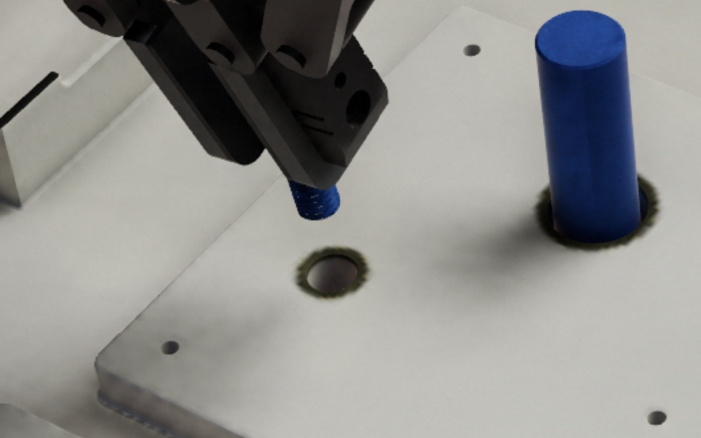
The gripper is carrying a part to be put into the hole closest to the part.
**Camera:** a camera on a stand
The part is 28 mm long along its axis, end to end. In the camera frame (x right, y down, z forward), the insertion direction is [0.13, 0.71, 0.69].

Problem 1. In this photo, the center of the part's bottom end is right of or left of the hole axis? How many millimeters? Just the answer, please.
left, 0.2 mm
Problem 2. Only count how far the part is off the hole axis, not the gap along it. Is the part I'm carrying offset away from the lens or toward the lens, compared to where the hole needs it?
It's offset toward the lens.
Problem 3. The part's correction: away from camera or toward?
Away from the camera.
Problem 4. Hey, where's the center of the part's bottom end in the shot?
[319, 206]
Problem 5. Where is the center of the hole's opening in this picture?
[331, 272]
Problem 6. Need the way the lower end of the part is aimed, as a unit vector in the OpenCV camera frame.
[0.23, 0.69, 0.68]
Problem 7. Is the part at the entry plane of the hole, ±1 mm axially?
no
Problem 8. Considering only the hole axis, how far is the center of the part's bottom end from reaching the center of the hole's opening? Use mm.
17.7 mm
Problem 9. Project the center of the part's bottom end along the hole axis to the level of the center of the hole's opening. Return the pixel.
[331, 279]
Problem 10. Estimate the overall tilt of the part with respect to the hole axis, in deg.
6°
